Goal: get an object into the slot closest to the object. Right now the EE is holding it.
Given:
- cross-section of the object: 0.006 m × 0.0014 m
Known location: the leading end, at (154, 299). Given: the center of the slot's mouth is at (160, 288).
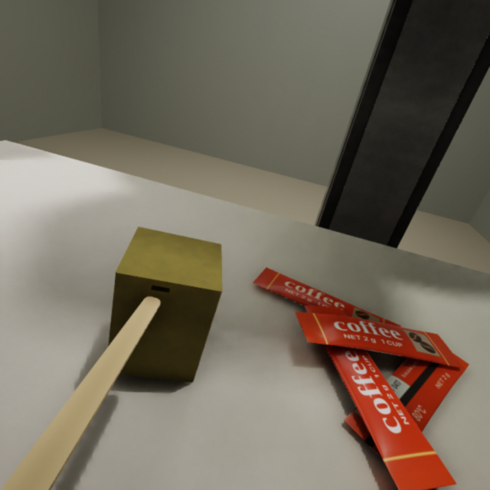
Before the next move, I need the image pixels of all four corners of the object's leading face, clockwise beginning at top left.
(147, 295), (161, 299), (160, 302), (146, 298)
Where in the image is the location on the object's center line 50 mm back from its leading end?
(87, 399)
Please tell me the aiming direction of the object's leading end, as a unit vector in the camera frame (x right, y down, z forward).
[-0.02, -0.23, 0.97]
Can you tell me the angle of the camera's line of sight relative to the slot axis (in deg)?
39°
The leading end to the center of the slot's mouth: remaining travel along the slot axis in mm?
2.2 mm
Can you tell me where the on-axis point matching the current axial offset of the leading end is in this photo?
(159, 292)
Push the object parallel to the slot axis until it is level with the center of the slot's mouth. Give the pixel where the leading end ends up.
(155, 295)
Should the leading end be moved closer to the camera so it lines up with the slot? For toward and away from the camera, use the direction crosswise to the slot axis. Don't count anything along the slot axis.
Yes
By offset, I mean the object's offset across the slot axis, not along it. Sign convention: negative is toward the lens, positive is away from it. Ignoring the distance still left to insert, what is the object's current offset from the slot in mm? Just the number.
3.4
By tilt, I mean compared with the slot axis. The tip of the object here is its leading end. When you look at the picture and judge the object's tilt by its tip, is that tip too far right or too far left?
The tip is too far right.
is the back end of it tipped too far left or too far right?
left
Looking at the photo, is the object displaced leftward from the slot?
Yes
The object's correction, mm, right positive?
1.2 mm
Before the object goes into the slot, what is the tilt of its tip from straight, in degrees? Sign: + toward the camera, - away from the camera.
-15°
